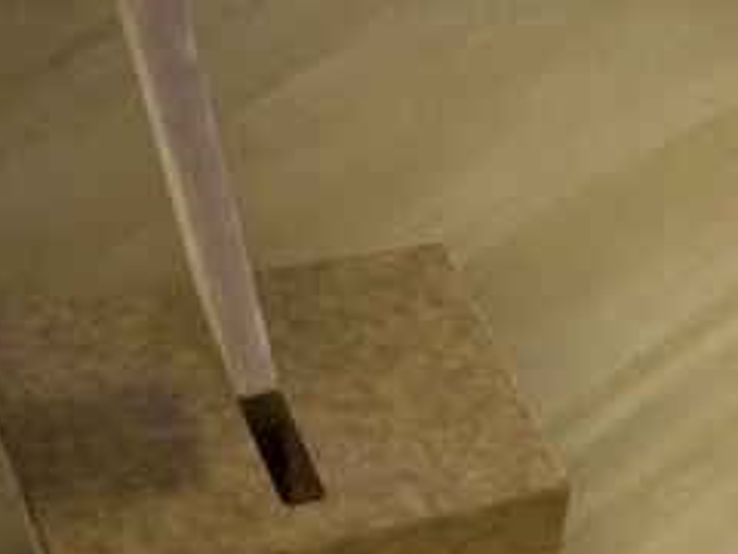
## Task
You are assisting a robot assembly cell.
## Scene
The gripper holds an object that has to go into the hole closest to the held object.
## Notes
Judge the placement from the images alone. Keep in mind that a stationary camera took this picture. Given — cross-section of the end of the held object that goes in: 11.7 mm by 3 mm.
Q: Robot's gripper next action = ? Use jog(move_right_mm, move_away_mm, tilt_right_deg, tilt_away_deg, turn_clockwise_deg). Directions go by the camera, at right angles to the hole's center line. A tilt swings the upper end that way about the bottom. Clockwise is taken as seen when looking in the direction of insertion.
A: jog(2.3, -2.4, 5, 1, -1)
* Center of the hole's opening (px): (281, 447)
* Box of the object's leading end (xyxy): [202, 300, 281, 409]
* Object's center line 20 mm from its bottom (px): (191, 163)
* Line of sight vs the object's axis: 41 deg
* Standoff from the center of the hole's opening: 0.9 cm
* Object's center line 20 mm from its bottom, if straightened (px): (218, 160)
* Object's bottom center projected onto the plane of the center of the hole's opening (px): (250, 425)
